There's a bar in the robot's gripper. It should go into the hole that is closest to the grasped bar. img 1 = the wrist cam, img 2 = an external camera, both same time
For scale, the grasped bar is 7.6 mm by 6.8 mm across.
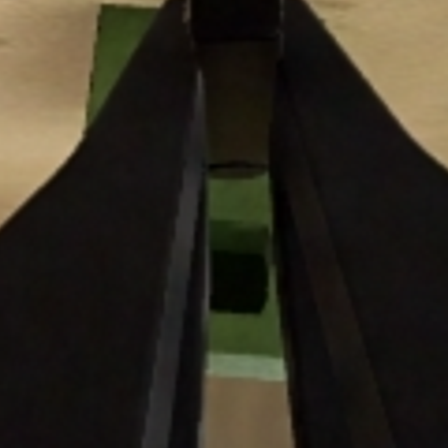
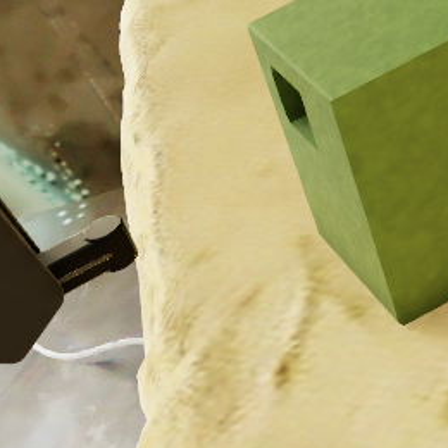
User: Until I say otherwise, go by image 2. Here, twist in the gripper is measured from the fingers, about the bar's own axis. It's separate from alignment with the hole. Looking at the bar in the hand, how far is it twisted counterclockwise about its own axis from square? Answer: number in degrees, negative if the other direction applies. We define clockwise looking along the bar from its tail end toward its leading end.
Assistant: 0
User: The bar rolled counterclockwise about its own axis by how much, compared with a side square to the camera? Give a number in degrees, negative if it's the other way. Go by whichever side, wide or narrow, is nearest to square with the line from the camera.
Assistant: -27
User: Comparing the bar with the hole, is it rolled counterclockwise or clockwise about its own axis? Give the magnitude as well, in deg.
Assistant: Counterclockwise, 6°
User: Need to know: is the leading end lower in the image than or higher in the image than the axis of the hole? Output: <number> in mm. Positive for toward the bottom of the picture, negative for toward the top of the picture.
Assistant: 5.7
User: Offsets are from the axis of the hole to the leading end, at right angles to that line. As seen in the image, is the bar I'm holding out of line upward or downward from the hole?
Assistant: downward
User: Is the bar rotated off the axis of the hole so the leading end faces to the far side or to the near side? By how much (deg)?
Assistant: 0°
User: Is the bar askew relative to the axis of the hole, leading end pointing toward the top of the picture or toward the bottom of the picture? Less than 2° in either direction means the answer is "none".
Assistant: none
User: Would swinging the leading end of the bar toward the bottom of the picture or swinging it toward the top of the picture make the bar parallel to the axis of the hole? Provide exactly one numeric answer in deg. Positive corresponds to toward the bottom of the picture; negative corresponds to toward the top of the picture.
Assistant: 1
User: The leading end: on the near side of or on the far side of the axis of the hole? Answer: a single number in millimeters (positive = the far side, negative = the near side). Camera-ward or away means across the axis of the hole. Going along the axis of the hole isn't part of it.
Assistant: 5.6
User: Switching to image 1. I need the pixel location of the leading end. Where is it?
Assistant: (239, 149)
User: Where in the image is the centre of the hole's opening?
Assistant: (222, 265)
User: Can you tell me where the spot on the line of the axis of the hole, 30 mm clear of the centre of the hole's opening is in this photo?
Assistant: (218, 225)
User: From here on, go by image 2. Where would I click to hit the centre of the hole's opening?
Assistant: (293, 107)
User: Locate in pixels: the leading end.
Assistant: (129, 232)
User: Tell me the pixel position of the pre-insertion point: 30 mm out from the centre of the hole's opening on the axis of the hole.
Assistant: (126, 193)
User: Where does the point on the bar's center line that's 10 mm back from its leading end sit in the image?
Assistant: (75, 261)
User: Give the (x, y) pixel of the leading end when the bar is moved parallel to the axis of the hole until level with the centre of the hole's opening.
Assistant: (302, 142)
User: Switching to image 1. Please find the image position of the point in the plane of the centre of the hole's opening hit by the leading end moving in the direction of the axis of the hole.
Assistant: (240, 204)
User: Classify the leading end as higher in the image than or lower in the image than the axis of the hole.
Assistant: Higher
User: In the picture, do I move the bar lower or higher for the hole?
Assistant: Move it lower in the picture.
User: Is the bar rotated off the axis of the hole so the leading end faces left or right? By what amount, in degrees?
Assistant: 0°
